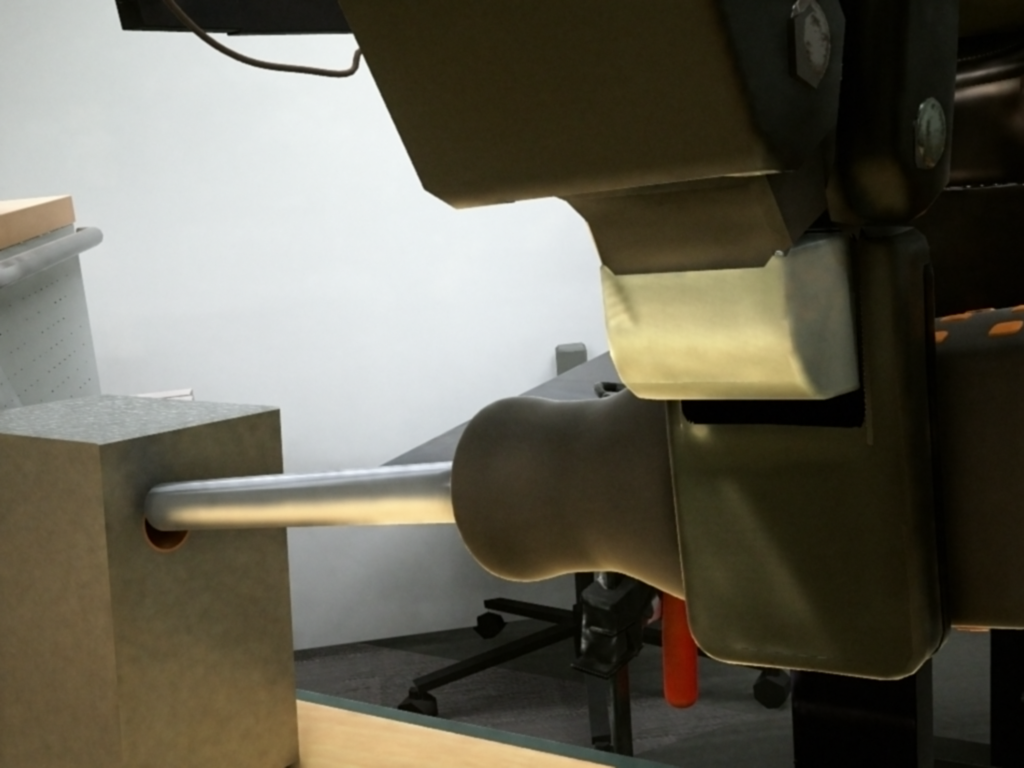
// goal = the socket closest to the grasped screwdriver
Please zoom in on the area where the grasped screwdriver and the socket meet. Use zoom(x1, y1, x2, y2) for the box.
zoom(90, 350, 380, 640)
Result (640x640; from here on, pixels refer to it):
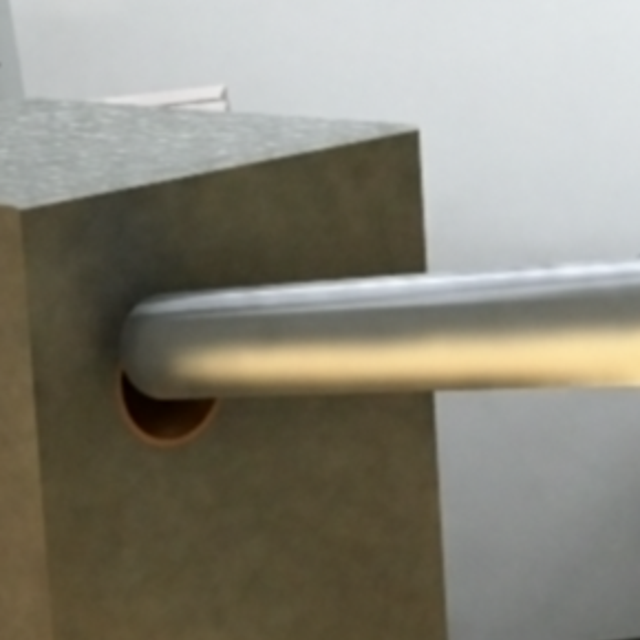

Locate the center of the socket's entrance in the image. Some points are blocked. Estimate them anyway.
(173, 374)

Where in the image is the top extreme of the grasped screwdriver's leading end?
(168, 294)

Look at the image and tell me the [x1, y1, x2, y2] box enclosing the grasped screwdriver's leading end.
[115, 293, 206, 399]

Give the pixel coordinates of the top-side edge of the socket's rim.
(185, 309)

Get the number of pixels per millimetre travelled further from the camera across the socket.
9.9

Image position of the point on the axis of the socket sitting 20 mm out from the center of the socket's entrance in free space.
(360, 402)

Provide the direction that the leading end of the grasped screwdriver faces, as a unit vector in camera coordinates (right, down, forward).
[-0.75, 0.10, 0.66]

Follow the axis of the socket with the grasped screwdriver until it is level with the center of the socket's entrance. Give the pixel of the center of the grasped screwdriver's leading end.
(139, 343)

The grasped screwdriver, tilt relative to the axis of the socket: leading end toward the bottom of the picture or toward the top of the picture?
Down

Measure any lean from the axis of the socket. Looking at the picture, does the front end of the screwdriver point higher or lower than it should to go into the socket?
lower

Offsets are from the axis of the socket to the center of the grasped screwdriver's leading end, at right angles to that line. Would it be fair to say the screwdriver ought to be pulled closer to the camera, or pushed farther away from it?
pushed

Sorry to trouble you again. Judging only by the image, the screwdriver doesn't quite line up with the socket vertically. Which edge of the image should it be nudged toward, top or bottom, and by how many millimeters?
Bottom, 2.0 mm

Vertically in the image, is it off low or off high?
High

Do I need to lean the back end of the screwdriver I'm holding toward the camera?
No.

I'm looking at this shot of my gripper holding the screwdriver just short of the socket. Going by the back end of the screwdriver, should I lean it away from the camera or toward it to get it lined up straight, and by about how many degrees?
Away from the camera, 10°
